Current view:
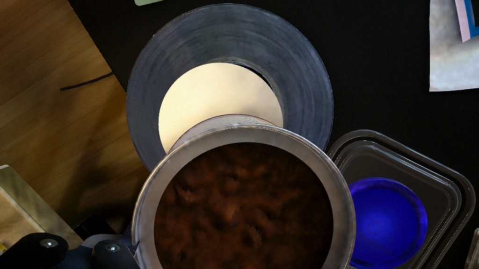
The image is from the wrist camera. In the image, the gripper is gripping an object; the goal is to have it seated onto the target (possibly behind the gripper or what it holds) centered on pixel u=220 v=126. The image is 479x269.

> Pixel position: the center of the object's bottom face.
(235,188)

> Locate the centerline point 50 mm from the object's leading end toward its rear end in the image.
(243,223)

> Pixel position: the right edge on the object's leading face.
(308,186)

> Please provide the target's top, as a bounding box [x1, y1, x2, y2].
[158, 62, 283, 186]

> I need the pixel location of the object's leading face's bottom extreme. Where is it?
(235,259)

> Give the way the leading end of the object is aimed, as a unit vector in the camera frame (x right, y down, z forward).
[-0.09, -0.13, 0.99]

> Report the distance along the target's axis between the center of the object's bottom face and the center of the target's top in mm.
Can't tell exactly when looking along the axis: probably 0 to 13 mm. A look from the side would help.

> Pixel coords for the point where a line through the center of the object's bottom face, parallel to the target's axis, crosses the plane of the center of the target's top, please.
(236,184)

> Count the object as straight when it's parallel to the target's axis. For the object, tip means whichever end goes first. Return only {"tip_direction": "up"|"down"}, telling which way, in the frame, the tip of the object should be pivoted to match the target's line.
{"tip_direction": "up"}

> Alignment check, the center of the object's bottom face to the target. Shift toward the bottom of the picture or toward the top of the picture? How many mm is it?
up, 34 mm

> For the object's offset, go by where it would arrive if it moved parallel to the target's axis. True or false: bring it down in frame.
False

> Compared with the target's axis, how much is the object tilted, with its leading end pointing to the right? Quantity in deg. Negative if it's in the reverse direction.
-8

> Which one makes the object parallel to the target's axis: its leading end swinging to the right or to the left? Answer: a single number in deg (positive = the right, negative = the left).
8
